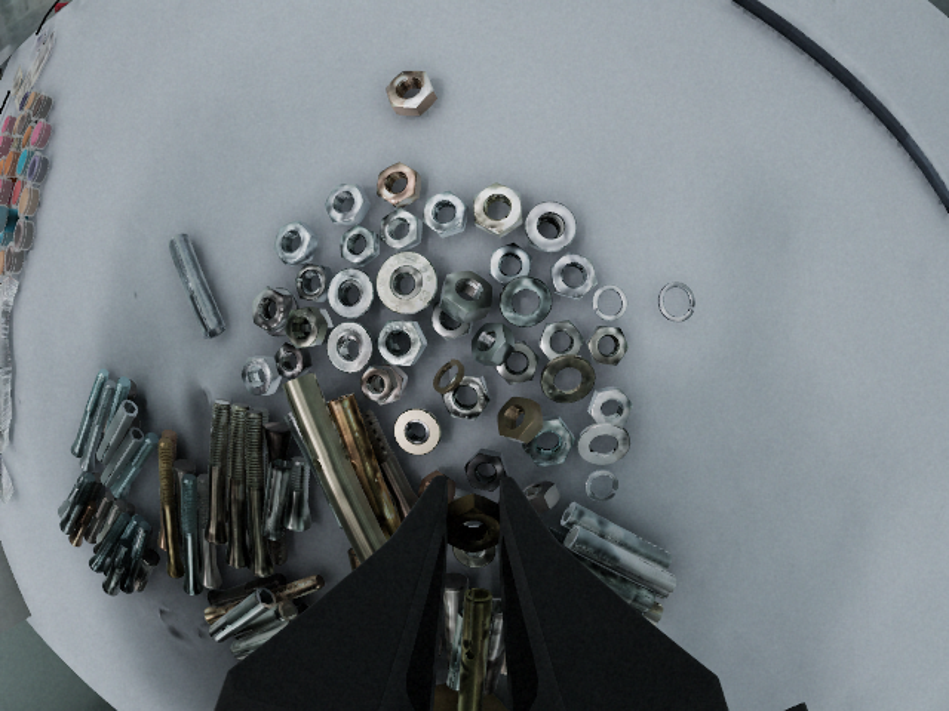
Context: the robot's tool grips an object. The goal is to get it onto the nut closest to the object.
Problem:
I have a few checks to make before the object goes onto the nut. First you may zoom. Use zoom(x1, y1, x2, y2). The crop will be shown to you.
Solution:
zoom(400, 440, 550, 590)
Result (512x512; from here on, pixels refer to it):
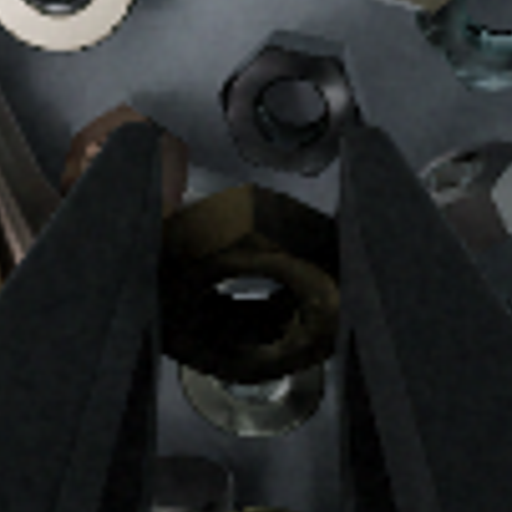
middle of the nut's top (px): [291, 113]
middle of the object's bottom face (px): [248, 258]
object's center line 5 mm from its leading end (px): [249, 300]
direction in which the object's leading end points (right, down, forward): [-0.01, -0.34, 0.94]
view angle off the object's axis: 42°
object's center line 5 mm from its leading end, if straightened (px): [239, 285]
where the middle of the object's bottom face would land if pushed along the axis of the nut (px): [282, 148]
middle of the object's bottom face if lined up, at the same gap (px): [259, 218]
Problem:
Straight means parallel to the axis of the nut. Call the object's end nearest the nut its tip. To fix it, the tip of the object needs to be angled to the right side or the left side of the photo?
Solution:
It needs to be angled to the right side.
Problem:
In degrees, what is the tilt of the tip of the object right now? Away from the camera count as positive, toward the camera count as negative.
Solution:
-13°
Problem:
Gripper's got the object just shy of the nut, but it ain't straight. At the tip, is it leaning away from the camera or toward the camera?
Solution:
Toward
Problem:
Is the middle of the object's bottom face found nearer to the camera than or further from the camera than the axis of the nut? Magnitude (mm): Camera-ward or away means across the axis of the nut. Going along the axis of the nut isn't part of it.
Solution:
4 mm further
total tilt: 18°
